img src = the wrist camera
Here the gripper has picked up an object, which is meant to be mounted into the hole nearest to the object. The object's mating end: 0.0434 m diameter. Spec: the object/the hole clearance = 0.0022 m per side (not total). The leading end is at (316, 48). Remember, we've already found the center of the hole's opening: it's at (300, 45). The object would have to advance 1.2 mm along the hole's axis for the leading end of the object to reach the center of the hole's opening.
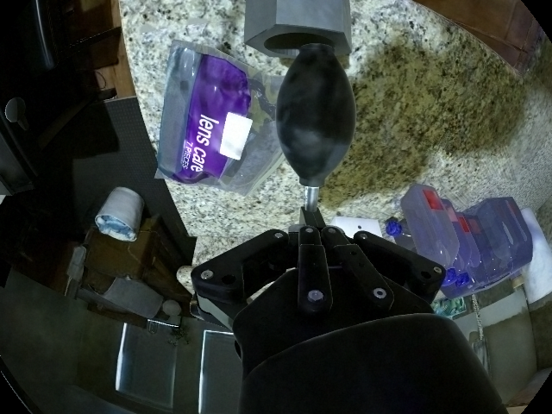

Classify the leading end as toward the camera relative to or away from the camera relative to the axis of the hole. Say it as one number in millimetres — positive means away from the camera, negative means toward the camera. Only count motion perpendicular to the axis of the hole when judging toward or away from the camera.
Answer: +2

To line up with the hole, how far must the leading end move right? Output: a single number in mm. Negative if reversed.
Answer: -11

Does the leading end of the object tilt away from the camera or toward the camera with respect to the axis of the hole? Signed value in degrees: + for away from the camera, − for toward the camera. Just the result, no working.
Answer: +0.5
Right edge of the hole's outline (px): (336, 47)
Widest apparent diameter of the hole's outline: 72 px
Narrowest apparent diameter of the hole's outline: 23 px
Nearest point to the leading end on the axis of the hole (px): (299, 47)
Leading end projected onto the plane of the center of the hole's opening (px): (316, 47)
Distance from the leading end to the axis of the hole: 11 mm
